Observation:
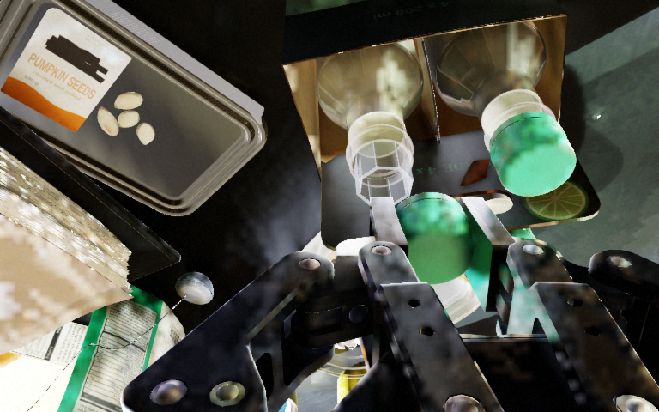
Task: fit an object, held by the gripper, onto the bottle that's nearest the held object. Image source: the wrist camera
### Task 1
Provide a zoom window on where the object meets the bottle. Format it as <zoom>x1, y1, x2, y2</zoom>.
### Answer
<zoom>280, 110, 520, 350</zoom>
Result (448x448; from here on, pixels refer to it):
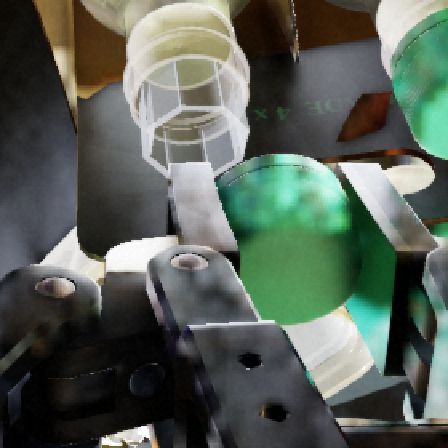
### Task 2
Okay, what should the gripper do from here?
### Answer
Swing the object's back end 8 degrees away from the camera, pivoting on its leading end. Move the object 1.19 cm left and 0.37 cm toward the camera. Then slide it straight on.
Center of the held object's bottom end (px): (273, 209)
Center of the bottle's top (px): (195, 144)
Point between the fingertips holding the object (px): (268, 211)
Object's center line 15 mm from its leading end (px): (287, 266)
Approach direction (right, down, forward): [-0.02, -0.71, 0.71]
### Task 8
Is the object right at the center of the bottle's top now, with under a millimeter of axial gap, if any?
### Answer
No
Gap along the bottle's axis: 1.64 cm
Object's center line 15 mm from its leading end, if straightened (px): (287, 274)
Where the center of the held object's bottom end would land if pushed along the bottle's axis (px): (259, 146)
